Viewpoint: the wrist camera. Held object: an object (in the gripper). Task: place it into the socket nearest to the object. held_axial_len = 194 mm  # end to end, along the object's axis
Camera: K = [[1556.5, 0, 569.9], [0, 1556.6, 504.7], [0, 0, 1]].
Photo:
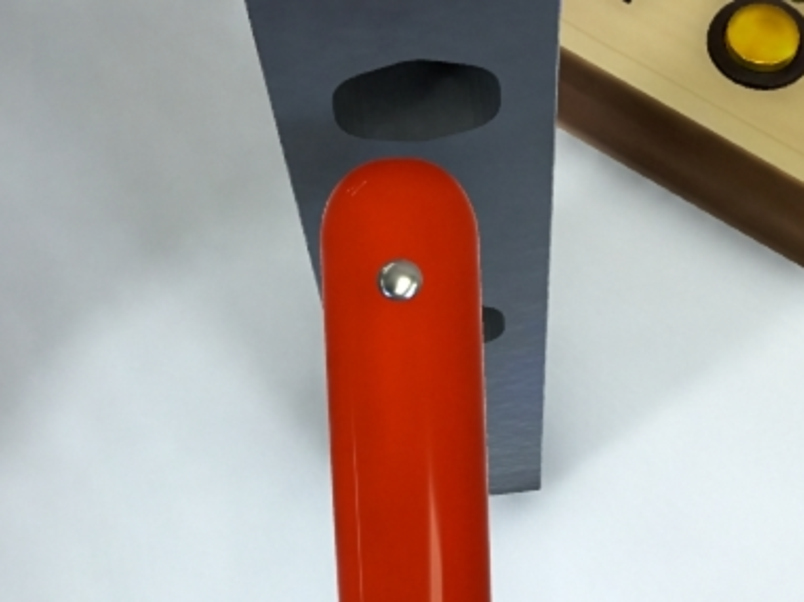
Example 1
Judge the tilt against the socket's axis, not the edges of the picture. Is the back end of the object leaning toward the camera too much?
No

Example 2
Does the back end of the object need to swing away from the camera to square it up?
No

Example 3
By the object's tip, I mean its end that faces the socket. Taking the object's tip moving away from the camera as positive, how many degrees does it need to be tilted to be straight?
4°

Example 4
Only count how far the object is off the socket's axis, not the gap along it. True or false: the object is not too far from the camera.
True

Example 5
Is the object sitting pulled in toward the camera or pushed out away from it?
Pulled in toward the camera, 6.0 mm.

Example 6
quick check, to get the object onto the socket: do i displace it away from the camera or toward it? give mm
away from the camera, 6.0 mm

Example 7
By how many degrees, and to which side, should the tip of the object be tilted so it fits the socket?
4° to the left

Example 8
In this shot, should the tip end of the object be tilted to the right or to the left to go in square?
It should be tilted to the left.

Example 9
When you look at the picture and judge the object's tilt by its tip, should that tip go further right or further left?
The tip should go further left.

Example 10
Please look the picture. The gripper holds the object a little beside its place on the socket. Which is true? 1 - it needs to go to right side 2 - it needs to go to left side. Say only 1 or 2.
1

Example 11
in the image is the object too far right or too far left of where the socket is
too far left

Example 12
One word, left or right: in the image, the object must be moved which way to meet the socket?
right
